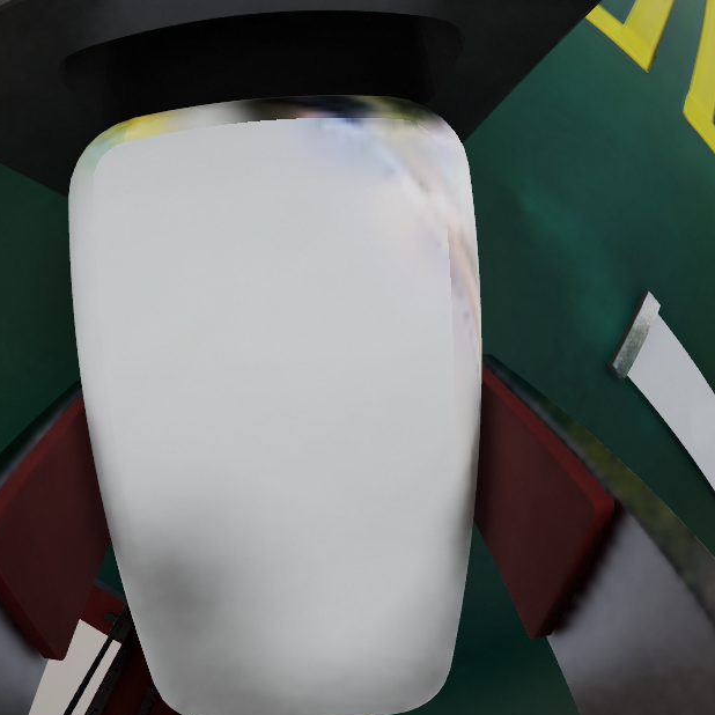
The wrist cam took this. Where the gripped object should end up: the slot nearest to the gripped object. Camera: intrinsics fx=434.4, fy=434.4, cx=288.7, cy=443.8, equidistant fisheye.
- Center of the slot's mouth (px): [261, 70]
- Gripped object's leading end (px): [264, 124]
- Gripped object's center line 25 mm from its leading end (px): [273, 255]
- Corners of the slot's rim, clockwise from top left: [41, 63], [478, 24], [425, 112], [115, 135]
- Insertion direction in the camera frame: [-0.06, -0.97, -0.25]
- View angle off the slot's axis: 55°
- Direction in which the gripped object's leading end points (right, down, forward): [-0.07, -0.96, -0.27]
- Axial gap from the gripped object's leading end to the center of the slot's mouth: 9.0 mm
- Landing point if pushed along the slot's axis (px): [262, 85]
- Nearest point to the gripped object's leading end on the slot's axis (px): [264, 111]

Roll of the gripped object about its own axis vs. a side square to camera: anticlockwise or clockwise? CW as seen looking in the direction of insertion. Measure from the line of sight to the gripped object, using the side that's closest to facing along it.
Anticlockwise

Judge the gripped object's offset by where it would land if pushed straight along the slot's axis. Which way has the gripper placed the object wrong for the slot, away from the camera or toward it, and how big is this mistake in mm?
Away from the camera, 5.3 mm.

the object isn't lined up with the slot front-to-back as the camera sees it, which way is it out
back, away from the camera

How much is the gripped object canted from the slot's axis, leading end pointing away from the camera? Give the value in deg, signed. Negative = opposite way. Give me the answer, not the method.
-1

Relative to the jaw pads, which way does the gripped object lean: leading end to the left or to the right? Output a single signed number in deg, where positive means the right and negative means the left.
0

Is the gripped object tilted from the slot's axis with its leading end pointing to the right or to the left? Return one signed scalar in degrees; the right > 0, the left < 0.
0

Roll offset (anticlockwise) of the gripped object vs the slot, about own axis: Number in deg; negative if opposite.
-1
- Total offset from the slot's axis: 5.3 mm
